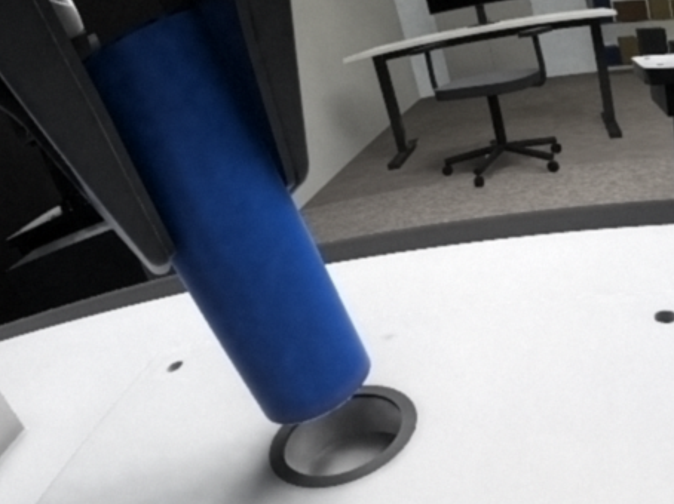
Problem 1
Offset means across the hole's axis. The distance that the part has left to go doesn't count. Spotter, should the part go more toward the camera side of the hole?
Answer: Yes
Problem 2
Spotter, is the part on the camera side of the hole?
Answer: No
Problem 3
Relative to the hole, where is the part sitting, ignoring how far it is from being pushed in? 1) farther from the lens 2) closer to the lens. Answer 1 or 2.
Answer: 1
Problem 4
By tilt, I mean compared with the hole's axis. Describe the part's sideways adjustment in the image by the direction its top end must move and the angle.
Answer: Right, 6°
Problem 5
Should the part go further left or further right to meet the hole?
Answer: right
